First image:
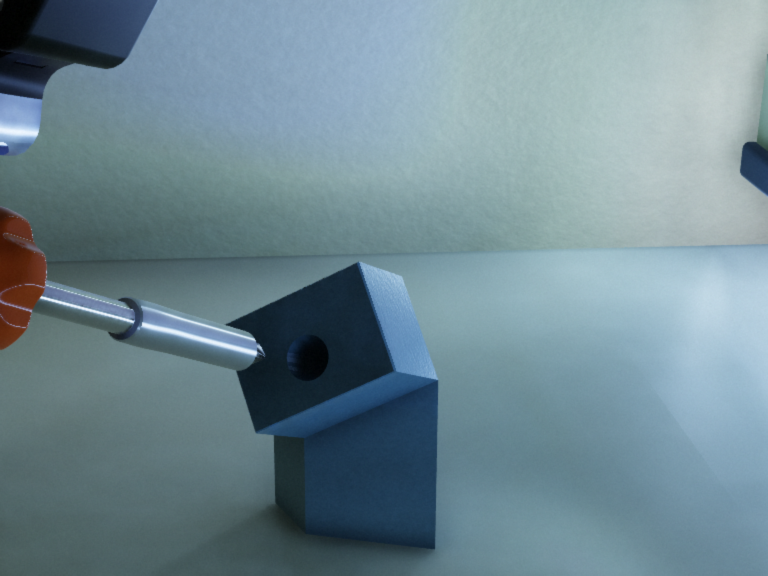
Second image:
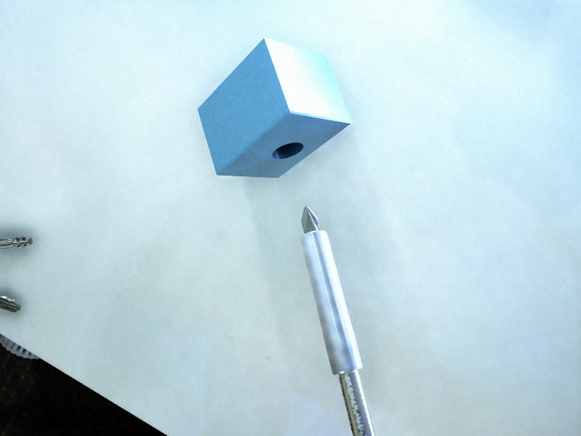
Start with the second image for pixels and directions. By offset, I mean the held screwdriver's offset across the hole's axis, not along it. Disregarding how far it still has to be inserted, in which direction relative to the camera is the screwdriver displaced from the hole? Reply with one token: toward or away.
away

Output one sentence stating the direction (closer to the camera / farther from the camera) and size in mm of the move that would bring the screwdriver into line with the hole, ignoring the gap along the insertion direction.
Move it 2.1 mm closer to the camera.

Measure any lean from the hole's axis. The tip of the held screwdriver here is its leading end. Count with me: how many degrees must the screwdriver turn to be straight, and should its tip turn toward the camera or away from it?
2 degrees, toward the camera.

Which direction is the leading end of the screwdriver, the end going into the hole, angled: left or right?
right

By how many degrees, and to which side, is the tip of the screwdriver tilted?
4° to the right

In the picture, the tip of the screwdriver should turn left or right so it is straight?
left
